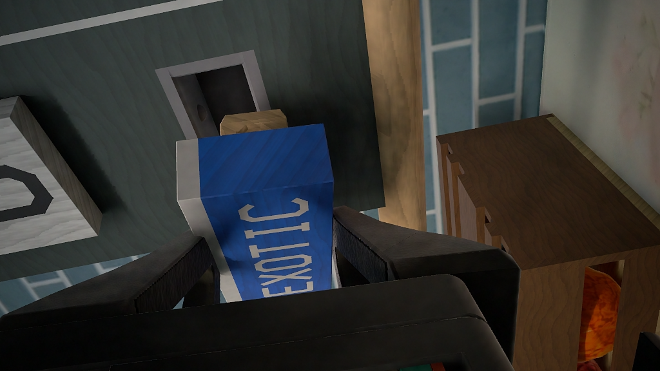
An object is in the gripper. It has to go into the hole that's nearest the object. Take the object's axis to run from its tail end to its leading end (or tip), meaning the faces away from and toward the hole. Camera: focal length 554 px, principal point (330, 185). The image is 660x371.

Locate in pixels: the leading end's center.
(259, 149)
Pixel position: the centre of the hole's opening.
(229, 127)
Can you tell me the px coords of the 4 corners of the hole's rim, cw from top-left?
(173, 78), (243, 64), (276, 167), (217, 179)
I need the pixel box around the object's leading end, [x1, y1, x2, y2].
[222, 106, 289, 183]
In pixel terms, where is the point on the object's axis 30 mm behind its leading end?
(269, 237)
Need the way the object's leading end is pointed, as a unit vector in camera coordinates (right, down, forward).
[-0.15, -0.86, 0.49]
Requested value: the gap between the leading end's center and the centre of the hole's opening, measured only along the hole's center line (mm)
7.4 mm
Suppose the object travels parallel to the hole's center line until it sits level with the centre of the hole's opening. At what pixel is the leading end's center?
(258, 133)
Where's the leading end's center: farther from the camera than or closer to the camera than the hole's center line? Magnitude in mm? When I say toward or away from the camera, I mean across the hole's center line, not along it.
Farther, 2.7 mm
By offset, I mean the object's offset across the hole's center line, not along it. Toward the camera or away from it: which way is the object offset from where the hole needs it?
Away
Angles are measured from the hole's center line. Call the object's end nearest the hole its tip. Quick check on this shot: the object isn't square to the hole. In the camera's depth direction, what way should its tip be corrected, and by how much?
Away from the camera, 13°
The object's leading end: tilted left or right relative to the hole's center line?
Left
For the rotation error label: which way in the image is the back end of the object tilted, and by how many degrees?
Right, 3°
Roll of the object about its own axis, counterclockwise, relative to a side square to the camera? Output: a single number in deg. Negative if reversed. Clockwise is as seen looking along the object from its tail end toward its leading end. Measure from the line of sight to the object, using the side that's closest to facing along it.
+3
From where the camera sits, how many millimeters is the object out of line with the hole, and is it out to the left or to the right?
9.0 mm, to the right
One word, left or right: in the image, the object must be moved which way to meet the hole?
left
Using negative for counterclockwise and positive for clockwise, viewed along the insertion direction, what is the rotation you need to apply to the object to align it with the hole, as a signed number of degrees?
-7°
